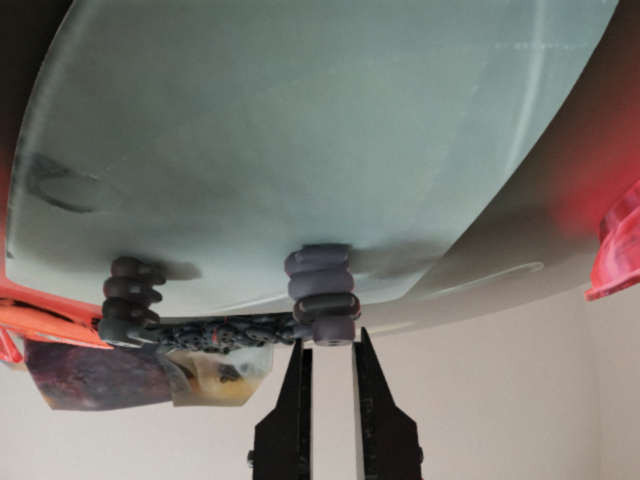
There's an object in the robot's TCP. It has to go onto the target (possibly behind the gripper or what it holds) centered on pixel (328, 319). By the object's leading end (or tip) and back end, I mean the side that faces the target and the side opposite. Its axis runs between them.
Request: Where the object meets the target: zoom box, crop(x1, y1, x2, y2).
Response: crop(260, 240, 390, 370)
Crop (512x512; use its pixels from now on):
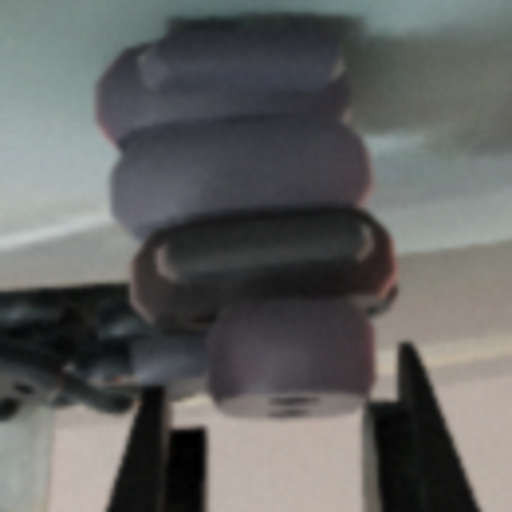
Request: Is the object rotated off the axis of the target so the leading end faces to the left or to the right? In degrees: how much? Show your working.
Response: Leading end at (289, 322)
10 mm back along its center line: (292, 441)
If it were straight, that would be at (303, 441)
The difference has a component of 11.0 px to the left
At about 12.46 px/mm, that's 11.0 / 12.46 = 0.9 mm
Its back end leans asin(0.9 / 10) = 5° that way, so its leading end points to the right
=> 5° right
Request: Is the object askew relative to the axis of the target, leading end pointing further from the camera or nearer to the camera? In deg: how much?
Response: 2° further
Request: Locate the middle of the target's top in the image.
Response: (268, 313)
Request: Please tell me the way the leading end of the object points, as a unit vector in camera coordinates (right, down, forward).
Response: [-0.01, -0.89, 0.46]
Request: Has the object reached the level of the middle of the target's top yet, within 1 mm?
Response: Yes
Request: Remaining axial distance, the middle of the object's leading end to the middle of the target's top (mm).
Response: 0.9 mm
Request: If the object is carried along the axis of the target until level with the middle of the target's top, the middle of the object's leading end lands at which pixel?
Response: (288, 311)
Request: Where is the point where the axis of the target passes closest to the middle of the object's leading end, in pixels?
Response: (269, 324)
